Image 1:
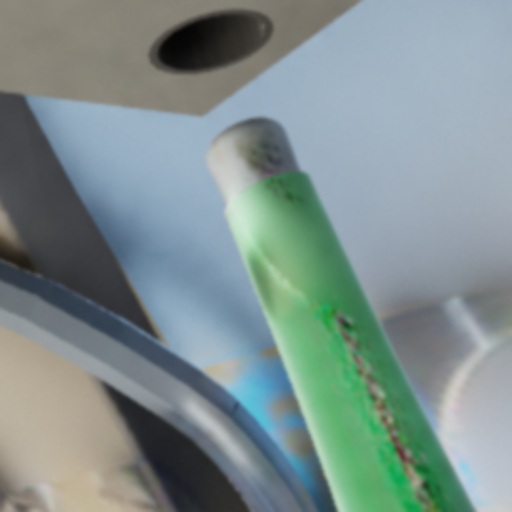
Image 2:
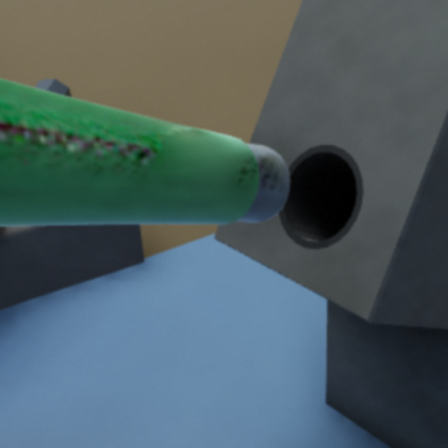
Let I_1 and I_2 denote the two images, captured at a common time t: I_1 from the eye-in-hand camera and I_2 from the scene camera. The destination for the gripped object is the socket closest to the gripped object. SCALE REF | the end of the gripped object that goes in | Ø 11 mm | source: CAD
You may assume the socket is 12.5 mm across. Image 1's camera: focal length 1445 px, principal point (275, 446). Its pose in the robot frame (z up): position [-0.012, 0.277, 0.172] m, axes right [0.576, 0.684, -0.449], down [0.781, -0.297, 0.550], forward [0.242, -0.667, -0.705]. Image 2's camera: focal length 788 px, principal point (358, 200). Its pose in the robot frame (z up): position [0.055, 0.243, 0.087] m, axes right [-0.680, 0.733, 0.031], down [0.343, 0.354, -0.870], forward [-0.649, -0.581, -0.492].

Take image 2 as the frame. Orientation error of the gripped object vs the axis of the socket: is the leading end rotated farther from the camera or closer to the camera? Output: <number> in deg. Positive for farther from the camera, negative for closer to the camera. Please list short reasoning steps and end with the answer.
If it were straight, the gripped object would be seen about 43° from end-on
It's seen about 37° from end-on
Its back end leans 43 - 37 = 6° closer to the camera, so its leading end points farther from the camera
Final answer: 6
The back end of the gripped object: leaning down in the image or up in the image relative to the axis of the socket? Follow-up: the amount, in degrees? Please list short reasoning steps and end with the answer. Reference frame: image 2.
Leading end at (265, 184)
30 mm back along its center line: (70, 163)
If it were straight, that would be at (58, 126)
The difference has a component of 31.6 px down in the image
At about 10.61 px/mm, that's 31.6 / 10.61 = 3.0 mm
Its back end leans asin(3.0 / 30) = 6° that way, so its leading end points up in the image
Final answer: 6° down
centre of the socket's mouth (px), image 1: (211, 43)
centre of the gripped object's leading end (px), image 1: (240, 134)
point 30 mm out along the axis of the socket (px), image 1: (277, 288)
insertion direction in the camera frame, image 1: [-0.25, -0.95, 0.17]
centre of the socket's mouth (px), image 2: (319, 196)
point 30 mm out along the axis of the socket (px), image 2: (151, 148)
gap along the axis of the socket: 11.4 mm
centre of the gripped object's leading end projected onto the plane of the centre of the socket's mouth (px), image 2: (319, 200)
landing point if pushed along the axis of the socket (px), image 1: (215, 42)
